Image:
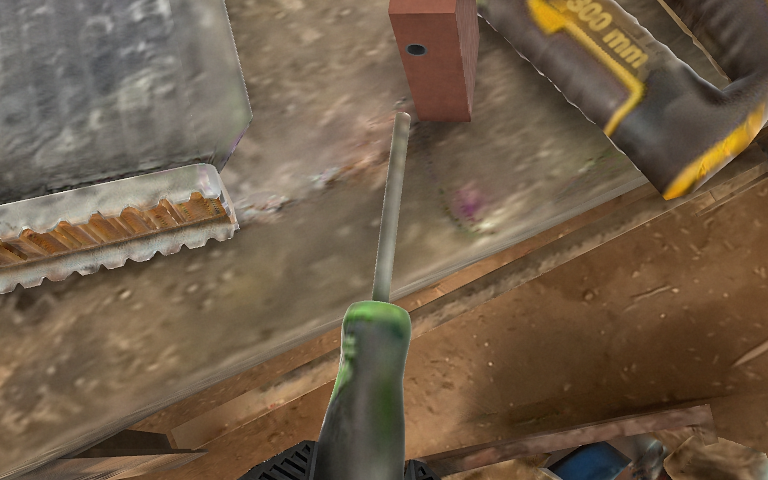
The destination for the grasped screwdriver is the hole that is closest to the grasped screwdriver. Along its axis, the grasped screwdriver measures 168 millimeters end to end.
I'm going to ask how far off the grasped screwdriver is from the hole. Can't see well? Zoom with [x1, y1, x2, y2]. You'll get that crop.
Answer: [320, 0, 530, 210]
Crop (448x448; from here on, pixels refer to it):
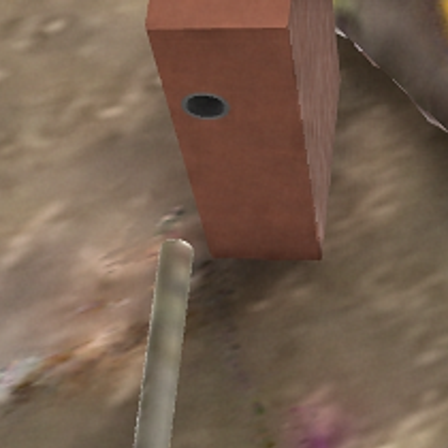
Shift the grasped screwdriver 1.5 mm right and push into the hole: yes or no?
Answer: Yes. It's already straight, so go ahead.
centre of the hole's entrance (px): [205, 106]
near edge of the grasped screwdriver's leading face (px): [178, 236]
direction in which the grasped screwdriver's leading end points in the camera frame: [0.14, -0.94, 0.32]
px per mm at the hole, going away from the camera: 3.4
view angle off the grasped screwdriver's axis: 61 degrees
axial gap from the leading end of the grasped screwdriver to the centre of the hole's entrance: 27.1 mm
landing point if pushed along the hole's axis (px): [196, 104]
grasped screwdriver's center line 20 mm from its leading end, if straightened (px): [162, 355]
